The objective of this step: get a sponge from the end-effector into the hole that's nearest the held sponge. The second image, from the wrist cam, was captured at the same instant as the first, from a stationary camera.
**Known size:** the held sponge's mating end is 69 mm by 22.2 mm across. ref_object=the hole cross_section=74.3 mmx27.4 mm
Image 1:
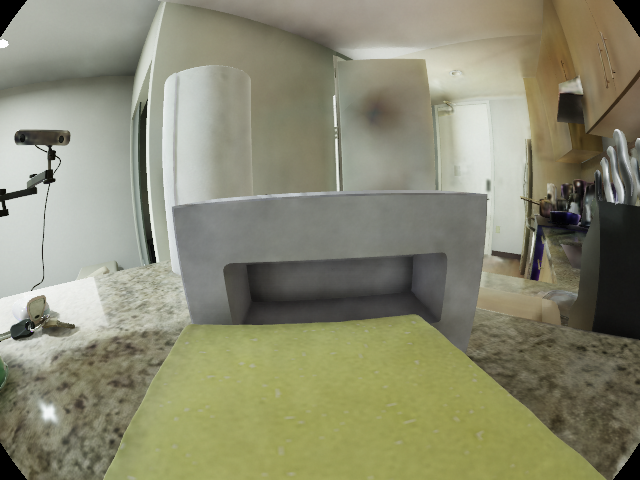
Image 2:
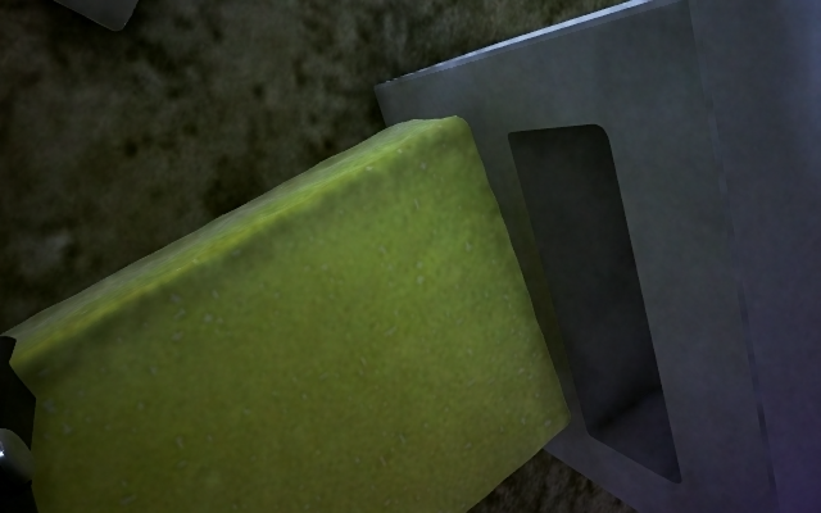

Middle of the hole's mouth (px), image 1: x=341, y=298
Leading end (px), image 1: x=306, y=352
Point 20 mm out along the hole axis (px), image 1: x=351, y=331
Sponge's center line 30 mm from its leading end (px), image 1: x=324, y=431
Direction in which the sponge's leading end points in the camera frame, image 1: [-0.17, -0.17, 0.97]
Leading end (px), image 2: x=496, y=271
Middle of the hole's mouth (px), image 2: x=595, y=308
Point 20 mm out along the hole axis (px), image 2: x=516, y=355
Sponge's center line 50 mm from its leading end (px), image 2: x=280, y=421
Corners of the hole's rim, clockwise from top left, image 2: x=506, y=131, x=605, y=123, x=686, y=490, x=588, y=434
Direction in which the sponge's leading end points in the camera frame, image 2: [0.79, -0.51, 0.34]
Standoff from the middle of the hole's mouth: 12.9 mm
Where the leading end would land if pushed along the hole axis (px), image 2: x=545, y=246
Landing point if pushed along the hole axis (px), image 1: x=305, y=330
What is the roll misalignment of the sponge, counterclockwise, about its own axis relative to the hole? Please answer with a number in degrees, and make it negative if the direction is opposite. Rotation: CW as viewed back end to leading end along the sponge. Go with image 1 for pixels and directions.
-3.1
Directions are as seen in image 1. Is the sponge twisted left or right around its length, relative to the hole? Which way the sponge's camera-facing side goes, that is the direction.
Right
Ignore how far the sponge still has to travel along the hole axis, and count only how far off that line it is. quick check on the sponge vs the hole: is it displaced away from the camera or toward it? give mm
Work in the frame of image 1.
away from the camera, 9.8 mm
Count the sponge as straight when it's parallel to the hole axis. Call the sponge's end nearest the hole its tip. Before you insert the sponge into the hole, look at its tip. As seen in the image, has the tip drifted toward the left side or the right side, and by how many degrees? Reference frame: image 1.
The left side, 6.8 degrees
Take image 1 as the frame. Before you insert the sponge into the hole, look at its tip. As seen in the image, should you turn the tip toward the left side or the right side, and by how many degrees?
The right side, 6.8 degrees
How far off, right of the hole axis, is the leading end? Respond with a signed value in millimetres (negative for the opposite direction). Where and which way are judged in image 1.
-13.0
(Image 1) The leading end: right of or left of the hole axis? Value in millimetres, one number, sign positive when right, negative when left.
-13.0
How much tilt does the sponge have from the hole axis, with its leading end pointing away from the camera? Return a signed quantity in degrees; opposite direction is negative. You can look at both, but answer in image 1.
1.0
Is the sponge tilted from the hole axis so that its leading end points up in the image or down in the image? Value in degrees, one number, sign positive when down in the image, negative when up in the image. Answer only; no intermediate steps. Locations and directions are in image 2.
-6.6
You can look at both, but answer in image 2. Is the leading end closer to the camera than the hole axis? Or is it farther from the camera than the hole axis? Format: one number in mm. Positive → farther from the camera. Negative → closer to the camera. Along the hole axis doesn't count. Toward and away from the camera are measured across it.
4.0
